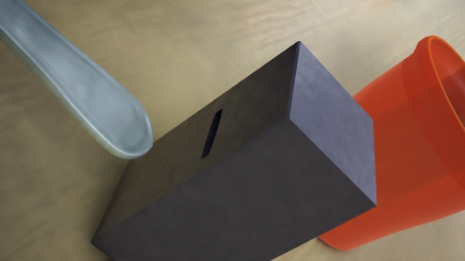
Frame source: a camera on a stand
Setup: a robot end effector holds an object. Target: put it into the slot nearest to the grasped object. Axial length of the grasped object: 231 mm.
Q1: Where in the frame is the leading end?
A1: [149, 148]

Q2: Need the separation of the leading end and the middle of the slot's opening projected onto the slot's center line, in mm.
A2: 10.7 mm

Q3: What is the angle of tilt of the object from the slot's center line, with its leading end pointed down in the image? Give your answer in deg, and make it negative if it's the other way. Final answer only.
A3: +2.8

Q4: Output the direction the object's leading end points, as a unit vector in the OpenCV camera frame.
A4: [0.60, 0.69, 0.40]

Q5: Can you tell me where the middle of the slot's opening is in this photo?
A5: [212, 132]

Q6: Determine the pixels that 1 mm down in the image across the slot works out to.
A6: 3.7

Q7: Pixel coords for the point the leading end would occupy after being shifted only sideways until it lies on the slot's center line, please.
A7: [184, 107]

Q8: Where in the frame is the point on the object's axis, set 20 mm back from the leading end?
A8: [93, 95]

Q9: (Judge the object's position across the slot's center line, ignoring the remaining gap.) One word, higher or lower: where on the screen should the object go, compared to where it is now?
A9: higher

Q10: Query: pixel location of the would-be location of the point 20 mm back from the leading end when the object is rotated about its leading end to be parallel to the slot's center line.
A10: [90, 98]
